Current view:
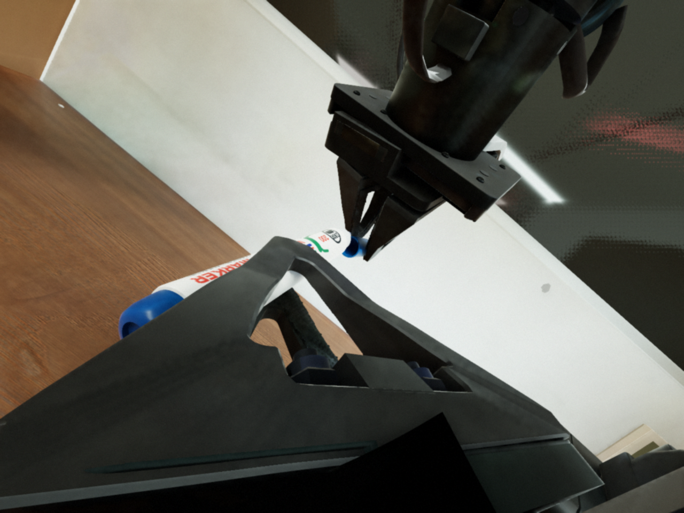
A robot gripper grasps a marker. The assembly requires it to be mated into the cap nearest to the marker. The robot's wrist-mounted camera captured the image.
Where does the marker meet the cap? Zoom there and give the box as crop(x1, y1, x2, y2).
crop(320, 190, 420, 290)
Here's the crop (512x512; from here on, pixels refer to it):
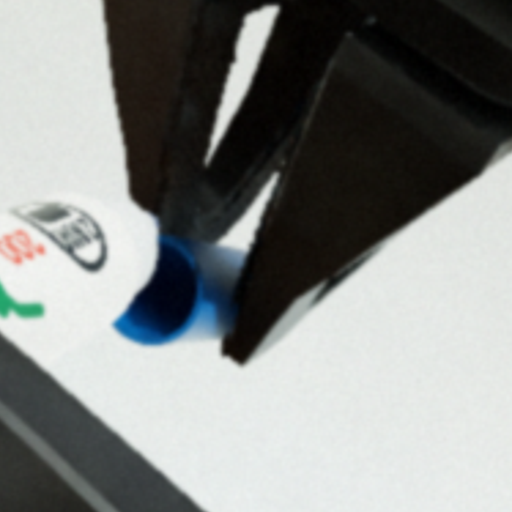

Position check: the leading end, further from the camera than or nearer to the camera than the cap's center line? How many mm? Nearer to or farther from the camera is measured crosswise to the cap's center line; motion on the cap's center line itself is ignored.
4.2 mm nearer

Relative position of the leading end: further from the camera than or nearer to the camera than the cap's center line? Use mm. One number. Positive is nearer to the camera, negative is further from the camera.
4.2

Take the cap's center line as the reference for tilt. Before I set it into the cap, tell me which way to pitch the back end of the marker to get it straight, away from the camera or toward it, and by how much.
Away from the camera by 4.2°

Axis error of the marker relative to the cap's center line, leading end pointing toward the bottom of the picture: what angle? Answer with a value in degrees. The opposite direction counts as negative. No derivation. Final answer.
-11.9

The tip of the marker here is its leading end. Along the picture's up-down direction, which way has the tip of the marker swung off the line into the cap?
Upward
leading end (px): x=151, y=223
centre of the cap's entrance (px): x=150, y=290
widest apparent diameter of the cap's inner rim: 98 px
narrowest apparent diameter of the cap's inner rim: 91 px
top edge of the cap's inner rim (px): x=155, y=240
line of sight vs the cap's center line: 21.3°
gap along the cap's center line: 12.9 mm
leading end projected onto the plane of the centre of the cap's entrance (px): x=185, y=229
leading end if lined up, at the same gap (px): x=114, y=288
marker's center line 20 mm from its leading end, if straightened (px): x=86, y=212
